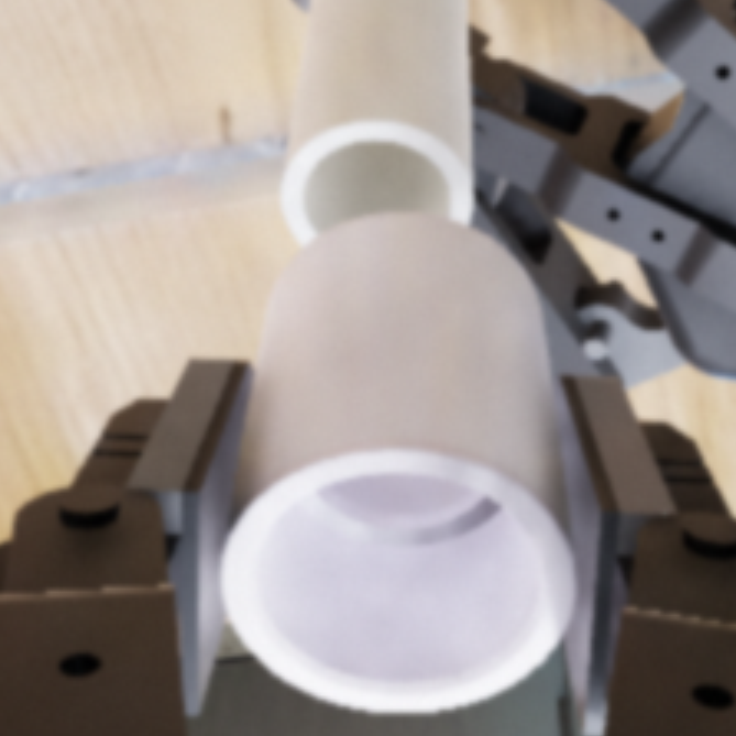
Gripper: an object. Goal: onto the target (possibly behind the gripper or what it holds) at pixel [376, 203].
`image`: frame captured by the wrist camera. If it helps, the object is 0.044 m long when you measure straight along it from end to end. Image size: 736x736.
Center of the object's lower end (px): [403, 330]
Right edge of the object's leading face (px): [542, 338]
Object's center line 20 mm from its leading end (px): [401, 433]
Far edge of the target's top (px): [372, 277]
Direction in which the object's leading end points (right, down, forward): [0.04, -0.49, 0.87]
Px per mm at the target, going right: 7.2
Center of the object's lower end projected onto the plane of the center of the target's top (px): [408, 194]
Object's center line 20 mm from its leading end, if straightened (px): [399, 452]
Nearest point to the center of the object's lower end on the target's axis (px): [366, 340]
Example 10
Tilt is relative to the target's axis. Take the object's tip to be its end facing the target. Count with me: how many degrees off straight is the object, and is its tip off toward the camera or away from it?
8 degrees, away from the camera.
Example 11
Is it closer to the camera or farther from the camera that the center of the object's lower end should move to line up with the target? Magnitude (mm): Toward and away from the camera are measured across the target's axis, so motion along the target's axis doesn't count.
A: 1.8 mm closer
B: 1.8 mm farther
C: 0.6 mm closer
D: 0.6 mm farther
B
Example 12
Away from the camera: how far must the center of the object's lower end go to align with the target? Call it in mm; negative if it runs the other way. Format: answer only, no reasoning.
1.8
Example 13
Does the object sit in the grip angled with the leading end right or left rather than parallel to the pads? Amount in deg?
1° left
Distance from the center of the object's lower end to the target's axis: 4.8 mm
